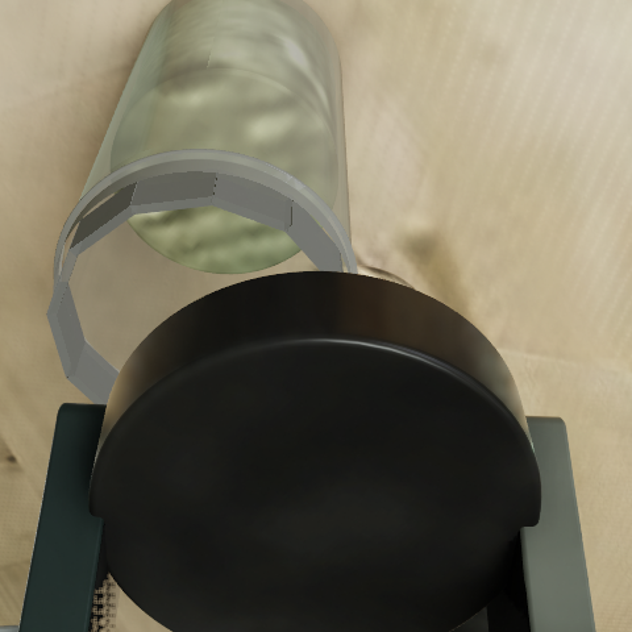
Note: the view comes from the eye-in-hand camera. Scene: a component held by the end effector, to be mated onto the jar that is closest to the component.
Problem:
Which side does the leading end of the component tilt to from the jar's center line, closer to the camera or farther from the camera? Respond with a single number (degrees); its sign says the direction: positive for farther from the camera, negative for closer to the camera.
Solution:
-1.3

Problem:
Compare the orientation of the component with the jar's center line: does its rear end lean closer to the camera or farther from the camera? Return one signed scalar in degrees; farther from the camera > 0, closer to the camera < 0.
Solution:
1.3

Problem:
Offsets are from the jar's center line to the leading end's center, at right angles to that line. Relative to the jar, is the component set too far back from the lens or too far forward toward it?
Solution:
Too far forward toward the lens, 6.3 mm.

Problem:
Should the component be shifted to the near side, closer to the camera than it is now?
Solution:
No
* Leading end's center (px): (315, 446)
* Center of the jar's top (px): (200, 331)
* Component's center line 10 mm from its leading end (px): (316, 505)
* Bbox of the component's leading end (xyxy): [104, 269, 522, 591]
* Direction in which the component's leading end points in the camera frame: [-0.03, -0.53, 0.85]
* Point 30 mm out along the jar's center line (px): (178, 467)

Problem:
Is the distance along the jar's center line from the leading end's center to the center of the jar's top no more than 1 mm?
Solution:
No
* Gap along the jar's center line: 31.5 mm
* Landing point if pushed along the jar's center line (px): (315, 304)
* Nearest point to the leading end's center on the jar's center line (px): (177, 476)
